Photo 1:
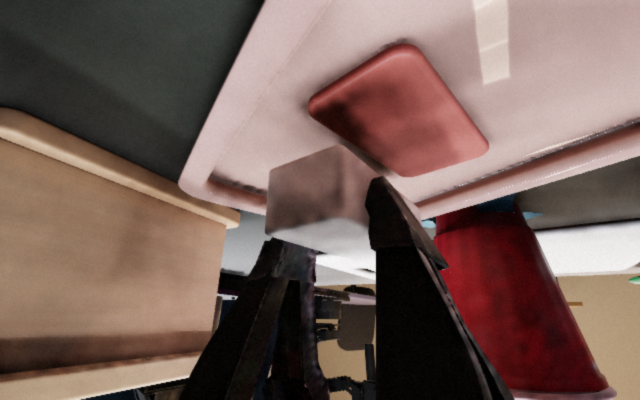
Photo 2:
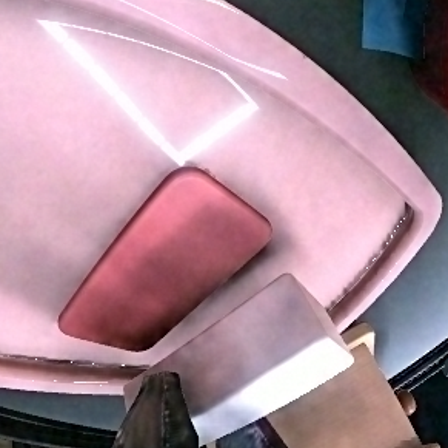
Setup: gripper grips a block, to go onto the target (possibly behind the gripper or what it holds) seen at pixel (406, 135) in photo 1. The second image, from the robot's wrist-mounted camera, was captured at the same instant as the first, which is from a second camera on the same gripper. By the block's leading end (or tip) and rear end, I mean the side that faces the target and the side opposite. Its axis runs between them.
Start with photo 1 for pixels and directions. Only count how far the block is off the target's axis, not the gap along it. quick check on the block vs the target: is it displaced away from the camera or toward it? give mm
away from the camera, 10.5 mm
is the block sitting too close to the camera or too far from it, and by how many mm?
too far from the camera, 10.5 mm
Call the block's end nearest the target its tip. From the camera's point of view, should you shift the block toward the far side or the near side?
The near side
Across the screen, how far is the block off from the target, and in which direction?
21.8 mm to the left
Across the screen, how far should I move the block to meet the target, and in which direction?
21.8 mm to the right
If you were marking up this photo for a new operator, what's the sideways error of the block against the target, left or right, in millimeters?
Left, 21.8 mm
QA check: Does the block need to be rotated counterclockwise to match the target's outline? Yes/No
Yes
